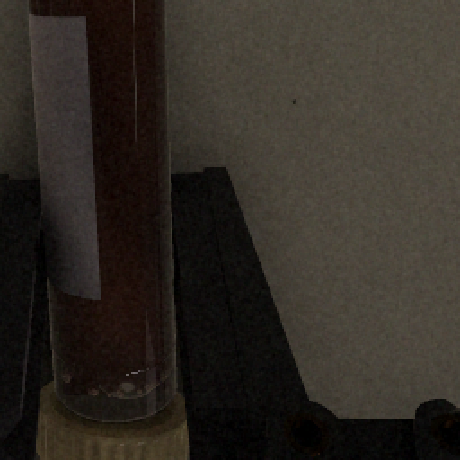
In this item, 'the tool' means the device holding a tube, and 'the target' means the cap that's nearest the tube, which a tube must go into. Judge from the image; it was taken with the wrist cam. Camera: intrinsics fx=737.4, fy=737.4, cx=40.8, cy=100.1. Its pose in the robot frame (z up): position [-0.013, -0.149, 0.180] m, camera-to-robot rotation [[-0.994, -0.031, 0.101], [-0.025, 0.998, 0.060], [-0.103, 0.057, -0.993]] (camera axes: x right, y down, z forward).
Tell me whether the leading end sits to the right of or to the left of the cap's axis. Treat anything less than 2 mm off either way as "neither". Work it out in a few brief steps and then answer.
Leading end at x=115, y=384, cap at x=112, y=401
Gap along the axis ≈ 3.8 mm
Pushed straight in, it lands at x=114, y=401
Its miss has a component of 2.0 px right
Scale that way ≈ 4.46 px/mm
Offset = 2.0 / 4.46 = 0.4 mm
Answer: neither

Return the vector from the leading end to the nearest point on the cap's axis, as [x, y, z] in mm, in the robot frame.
[0.5, 0.0, 0.0]

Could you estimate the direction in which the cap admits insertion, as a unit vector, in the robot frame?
[0.00, 1.00, 0.02]

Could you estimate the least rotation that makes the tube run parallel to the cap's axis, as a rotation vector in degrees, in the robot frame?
[12, 0, -4]

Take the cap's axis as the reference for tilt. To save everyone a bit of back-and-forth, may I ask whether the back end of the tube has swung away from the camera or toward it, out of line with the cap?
Toward

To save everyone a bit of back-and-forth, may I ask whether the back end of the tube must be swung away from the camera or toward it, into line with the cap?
Away

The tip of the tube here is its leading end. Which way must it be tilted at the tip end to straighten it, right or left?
left

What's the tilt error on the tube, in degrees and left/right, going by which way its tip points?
4° right
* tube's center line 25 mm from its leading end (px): x=110, y=283
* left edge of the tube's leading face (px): x=54, y=384
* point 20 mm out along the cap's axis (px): x=115, y=313
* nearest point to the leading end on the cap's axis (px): x=113, y=384
